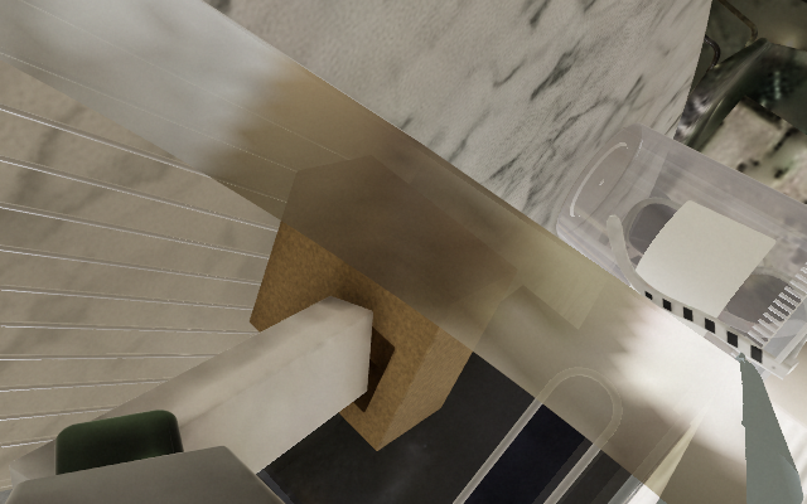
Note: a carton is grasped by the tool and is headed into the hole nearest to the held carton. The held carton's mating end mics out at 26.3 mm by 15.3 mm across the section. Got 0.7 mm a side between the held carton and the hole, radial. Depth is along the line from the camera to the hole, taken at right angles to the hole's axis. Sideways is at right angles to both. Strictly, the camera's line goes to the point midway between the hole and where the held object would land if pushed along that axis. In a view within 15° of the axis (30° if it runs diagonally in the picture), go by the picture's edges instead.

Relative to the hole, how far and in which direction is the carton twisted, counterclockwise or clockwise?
It's twisted 20° counterclockwise.

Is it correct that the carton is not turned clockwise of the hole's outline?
Yes

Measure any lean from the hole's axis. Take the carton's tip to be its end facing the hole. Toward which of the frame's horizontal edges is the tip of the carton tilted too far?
Toward the top edge

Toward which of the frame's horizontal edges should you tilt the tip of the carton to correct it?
Toward the bottom edge

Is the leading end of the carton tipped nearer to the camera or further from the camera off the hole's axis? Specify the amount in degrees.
further, 5°

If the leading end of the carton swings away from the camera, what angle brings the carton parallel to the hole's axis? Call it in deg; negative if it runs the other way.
-5
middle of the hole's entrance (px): (359, 362)
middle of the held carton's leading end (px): (349, 343)
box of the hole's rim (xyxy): [327, 310, 395, 413]
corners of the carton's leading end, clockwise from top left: (330, 294), (374, 310), (368, 391), (326, 373)
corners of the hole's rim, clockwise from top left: (354, 310), (395, 347), (364, 413), (327, 376)
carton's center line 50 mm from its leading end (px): (223, 422)
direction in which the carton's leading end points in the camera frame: [0.52, -0.27, 0.81]
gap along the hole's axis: 1.6 mm
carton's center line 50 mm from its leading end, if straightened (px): (206, 413)
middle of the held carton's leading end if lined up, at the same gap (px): (356, 364)
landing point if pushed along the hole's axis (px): (353, 341)
